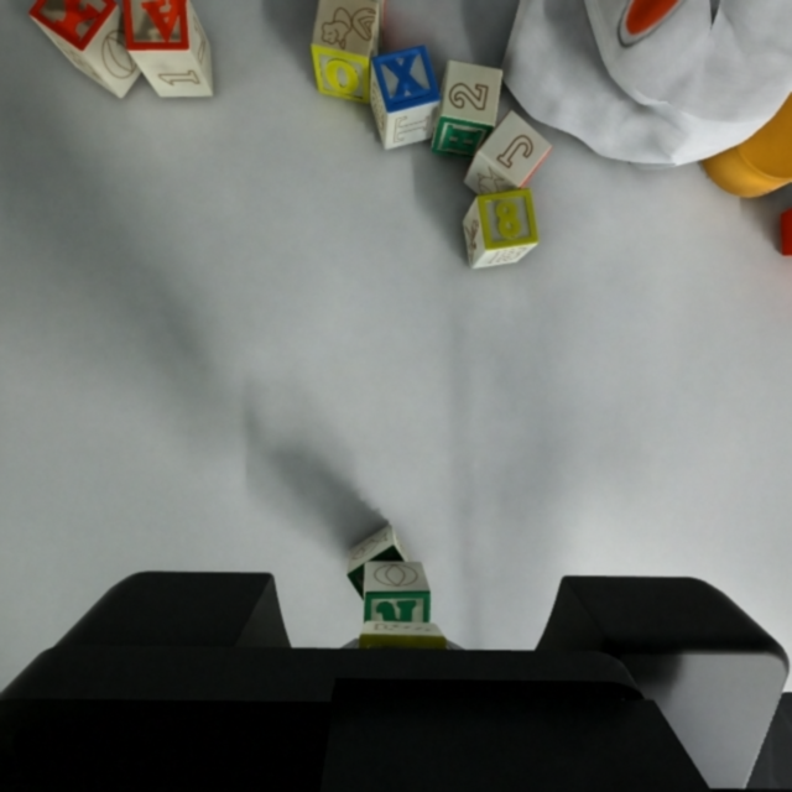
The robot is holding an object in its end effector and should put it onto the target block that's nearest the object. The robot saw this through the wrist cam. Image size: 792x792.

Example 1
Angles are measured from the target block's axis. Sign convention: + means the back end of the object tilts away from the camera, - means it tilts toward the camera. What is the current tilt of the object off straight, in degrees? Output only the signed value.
-25
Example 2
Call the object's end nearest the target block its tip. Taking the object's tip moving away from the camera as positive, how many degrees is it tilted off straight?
25°
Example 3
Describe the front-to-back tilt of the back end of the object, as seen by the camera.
Leaning toward the camera
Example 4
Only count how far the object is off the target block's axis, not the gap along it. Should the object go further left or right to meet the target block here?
right
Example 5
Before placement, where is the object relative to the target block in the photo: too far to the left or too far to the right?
It's too far to the left.
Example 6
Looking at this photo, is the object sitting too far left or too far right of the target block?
It's sitting too far left.
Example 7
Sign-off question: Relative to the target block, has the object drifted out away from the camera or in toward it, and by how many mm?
Out away from the camera, 4.1 mm
